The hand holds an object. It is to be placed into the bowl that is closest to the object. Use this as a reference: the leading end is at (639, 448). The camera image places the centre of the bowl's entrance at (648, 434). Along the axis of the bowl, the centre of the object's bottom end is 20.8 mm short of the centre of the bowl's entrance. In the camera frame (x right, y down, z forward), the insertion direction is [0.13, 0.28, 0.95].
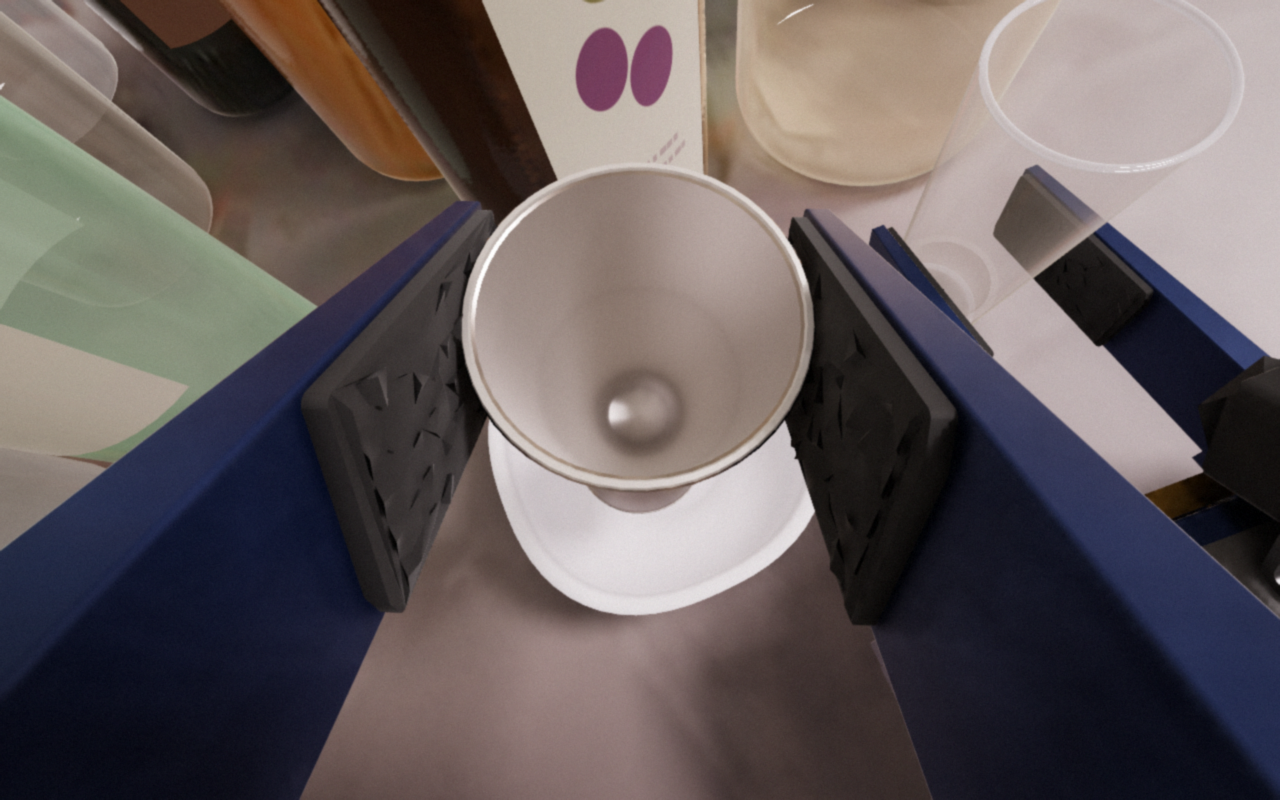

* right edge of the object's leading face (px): (704, 448)
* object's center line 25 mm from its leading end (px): (640, 429)
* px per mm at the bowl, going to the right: 3.2
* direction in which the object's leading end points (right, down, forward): [-0.01, 0.26, 0.97]
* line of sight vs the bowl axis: 14.4°
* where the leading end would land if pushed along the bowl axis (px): (648, 461)
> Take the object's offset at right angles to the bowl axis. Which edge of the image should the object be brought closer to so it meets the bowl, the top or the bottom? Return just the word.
top
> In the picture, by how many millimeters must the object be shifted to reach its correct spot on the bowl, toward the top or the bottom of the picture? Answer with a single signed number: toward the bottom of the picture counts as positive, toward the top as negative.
-8.6 mm
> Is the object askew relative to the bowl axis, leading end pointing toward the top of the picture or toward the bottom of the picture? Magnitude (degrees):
1.4° up
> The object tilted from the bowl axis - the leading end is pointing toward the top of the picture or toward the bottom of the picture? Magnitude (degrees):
1.4° up
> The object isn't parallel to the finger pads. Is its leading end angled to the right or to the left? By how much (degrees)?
0.7° left
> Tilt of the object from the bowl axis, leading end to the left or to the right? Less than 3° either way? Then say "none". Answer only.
left
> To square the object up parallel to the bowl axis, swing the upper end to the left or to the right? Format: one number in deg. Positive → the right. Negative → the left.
-8.2
